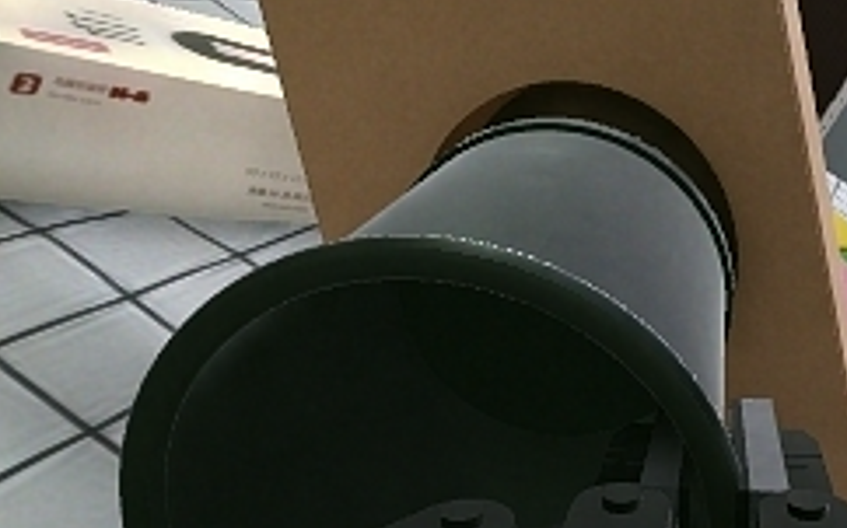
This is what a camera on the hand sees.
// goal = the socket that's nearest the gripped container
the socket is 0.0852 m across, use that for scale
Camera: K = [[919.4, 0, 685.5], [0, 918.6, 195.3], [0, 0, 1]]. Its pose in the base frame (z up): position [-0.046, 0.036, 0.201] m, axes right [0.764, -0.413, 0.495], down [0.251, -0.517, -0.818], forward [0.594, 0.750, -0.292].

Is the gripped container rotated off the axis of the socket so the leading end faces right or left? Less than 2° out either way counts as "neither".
Left
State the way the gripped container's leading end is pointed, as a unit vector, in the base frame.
[0.54, 0.84, -0.02]
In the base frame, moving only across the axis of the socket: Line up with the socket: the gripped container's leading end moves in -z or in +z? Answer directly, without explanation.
+z
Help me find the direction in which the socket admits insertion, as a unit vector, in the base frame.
[0.67, 0.74, 0.00]
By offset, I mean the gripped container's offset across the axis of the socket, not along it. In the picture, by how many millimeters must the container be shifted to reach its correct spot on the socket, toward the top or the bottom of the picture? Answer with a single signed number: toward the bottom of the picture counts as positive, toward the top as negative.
-6 mm
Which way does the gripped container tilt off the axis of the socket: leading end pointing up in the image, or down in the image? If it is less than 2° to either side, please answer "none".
Up
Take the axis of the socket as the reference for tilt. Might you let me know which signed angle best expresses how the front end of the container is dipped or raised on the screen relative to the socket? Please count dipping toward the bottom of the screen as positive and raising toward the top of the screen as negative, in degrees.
-4°
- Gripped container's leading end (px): (560, 286)
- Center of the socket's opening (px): (570, 250)
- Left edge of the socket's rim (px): (415, 241)
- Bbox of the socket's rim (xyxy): [415, 81, 738, 406]
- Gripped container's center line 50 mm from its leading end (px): (511, 387)
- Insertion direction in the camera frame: [0.21, -0.21, 0.95]
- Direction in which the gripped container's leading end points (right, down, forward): [0.05, -0.28, 0.96]
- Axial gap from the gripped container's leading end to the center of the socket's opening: 12 mm
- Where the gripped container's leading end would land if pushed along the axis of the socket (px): (577, 271)
